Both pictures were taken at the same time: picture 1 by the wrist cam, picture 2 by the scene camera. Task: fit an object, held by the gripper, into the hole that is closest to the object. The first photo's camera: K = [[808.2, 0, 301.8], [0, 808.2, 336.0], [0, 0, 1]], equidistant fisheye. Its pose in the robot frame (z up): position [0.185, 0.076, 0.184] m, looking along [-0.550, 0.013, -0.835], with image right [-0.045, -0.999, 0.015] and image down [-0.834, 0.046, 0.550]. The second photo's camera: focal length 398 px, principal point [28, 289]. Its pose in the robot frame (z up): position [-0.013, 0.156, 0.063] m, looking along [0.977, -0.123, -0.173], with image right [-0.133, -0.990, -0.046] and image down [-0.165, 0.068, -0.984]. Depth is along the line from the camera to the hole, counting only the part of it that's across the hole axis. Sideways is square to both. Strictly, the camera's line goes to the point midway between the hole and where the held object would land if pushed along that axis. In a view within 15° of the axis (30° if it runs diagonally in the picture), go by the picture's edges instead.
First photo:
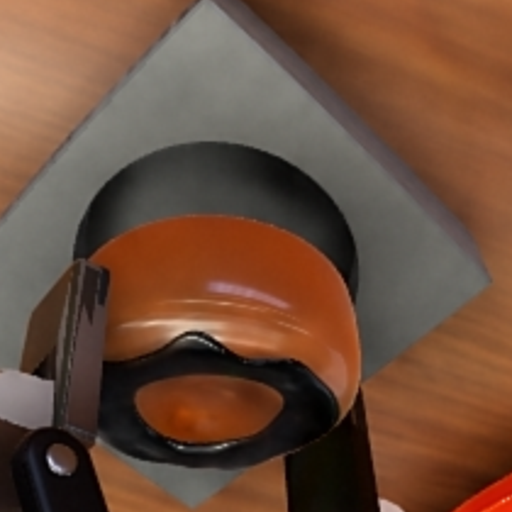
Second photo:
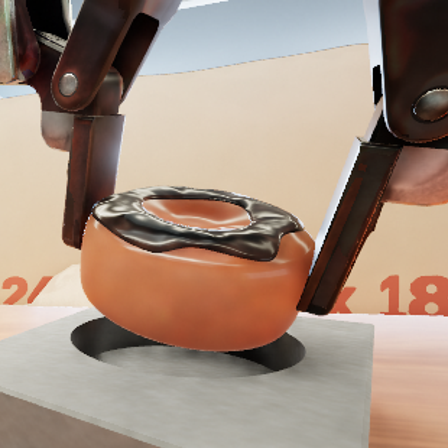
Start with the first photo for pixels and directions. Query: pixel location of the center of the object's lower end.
[209, 309]

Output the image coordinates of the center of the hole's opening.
[214, 278]

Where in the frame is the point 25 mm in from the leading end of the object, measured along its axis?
[208, 410]

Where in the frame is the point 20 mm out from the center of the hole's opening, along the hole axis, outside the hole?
[206, 326]

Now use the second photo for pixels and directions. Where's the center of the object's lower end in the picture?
[177, 294]

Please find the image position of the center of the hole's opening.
[176, 336]

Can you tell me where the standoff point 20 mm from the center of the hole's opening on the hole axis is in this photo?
[177, 271]

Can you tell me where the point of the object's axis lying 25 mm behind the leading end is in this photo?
[197, 213]

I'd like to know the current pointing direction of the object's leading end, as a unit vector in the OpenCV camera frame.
[-0.03, 0.87, 0.49]

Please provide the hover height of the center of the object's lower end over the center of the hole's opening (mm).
13 mm

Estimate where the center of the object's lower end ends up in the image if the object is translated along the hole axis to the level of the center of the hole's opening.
[177, 336]

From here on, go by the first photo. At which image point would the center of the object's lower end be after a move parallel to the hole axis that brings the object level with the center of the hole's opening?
[214, 278]

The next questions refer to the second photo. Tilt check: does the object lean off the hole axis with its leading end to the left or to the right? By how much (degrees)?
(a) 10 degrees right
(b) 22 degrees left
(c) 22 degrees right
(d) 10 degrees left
d

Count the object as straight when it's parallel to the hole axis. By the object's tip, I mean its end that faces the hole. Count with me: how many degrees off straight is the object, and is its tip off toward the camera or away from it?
17 degrees, away from the camera.

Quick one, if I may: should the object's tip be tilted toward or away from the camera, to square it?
Toward
